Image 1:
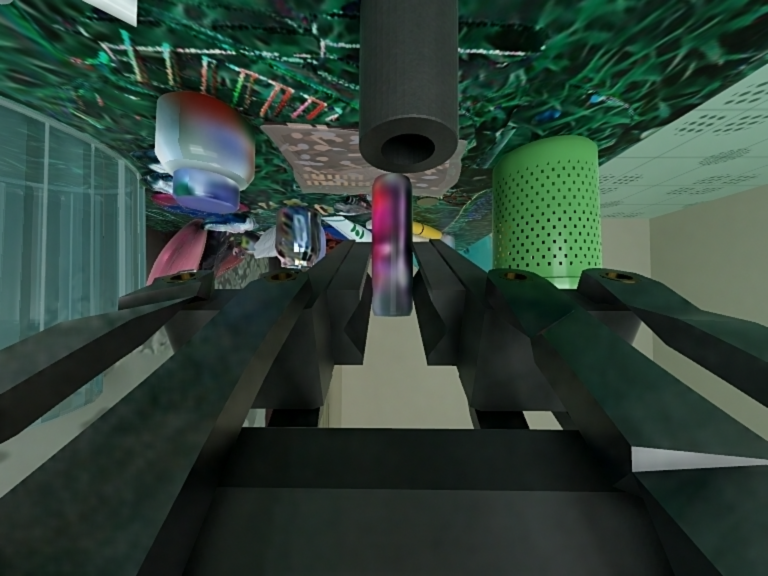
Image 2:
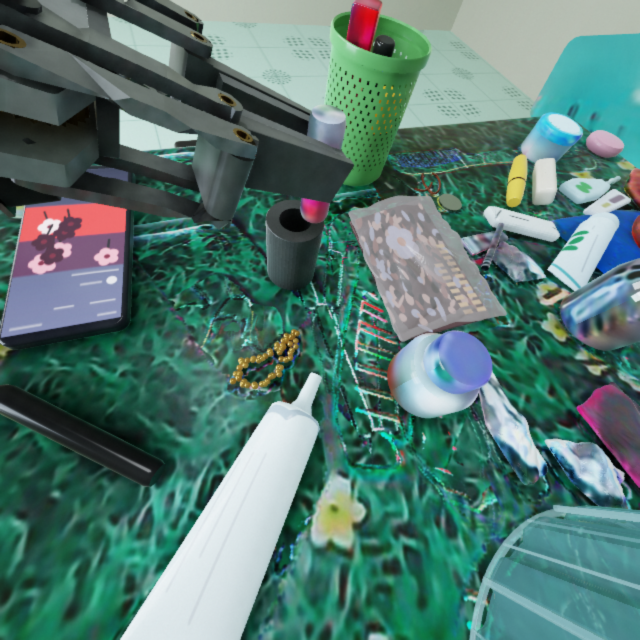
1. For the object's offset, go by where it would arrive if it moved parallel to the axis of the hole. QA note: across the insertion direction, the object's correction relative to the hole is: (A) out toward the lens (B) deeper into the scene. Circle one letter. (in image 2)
B
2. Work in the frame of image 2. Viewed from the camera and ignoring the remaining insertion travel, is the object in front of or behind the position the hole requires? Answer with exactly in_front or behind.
in_front
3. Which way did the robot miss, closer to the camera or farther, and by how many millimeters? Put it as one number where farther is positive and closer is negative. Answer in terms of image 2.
-1 mm
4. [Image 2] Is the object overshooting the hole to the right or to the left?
right
